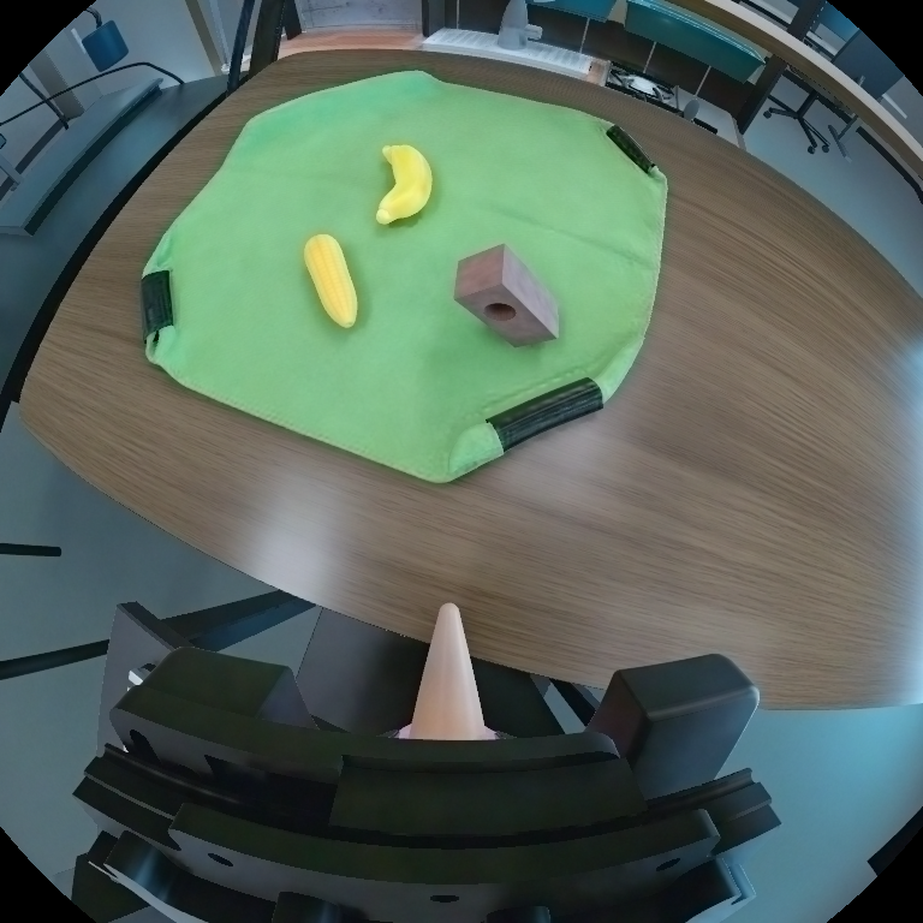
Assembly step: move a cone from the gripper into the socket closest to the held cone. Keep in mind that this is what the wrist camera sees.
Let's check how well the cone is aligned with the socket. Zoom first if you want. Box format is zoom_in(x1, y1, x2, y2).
zoom_in(190, 130, 740, 680)
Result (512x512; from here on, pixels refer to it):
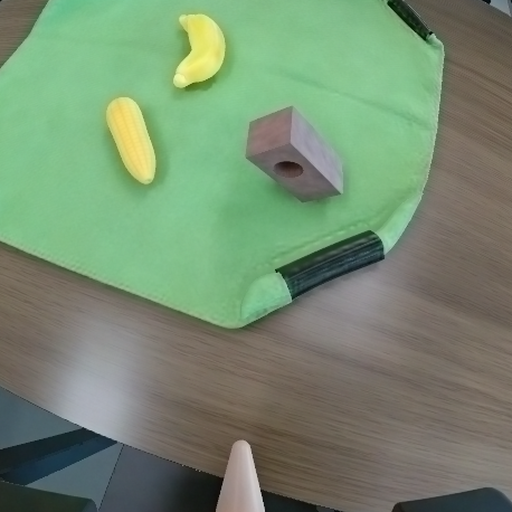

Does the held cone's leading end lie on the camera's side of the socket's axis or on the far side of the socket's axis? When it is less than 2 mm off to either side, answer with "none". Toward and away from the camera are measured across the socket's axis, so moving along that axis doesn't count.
none

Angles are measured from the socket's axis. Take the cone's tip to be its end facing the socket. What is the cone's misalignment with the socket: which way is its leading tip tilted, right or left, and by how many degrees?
Left, 4 degrees

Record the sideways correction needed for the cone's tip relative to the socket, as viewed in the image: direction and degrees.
Right, 4°

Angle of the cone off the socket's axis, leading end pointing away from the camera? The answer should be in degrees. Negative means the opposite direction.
-6

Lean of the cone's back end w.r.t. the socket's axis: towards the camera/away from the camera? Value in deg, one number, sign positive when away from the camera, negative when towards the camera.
6
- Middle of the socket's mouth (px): (288, 169)
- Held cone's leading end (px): (241, 440)
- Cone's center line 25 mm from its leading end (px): (240, 505)
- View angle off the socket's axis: 57°
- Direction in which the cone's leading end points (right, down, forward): [0.02, -1.00, 0.09]
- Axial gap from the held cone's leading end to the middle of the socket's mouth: 104.4 mm
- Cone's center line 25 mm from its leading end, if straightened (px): (234, 507)
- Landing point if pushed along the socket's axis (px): (268, 167)
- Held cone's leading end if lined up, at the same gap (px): (264, 442)
